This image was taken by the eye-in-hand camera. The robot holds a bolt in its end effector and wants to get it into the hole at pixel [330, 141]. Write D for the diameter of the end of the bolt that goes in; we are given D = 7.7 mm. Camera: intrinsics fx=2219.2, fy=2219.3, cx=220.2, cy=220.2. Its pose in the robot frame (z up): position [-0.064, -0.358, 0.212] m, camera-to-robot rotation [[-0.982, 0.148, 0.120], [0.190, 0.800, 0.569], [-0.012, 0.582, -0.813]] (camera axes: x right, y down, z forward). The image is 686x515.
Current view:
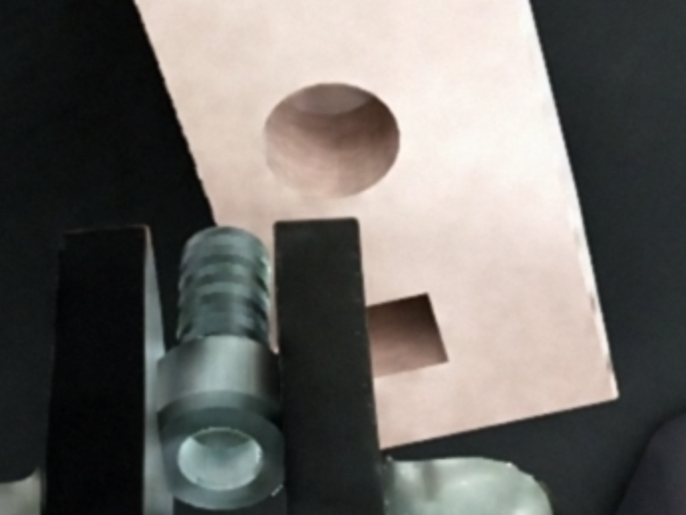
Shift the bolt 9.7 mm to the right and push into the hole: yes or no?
Yes. It's already straight, so go ahead.

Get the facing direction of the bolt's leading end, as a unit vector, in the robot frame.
[-0.01, -0.03, -1.00]

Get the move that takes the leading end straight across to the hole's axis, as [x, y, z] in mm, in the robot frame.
[-9.4, 2.5, 0.0]

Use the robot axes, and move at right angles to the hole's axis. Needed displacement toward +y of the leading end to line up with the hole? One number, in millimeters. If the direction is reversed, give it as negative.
2.5

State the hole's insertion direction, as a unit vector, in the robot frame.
[0.00, 0.00, -1.00]

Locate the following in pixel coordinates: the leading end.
(225, 261)

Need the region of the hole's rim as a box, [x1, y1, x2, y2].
[261, 82, 400, 198]

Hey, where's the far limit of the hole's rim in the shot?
(330, 199)

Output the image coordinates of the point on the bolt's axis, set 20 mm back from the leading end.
(221, 417)

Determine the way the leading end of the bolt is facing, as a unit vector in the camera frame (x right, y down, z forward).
[0.02, -0.61, 0.80]

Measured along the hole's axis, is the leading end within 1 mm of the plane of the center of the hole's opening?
No

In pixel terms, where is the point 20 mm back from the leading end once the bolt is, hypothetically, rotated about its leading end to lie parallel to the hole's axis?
(222, 411)

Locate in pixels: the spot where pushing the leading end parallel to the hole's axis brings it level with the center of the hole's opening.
(227, 134)
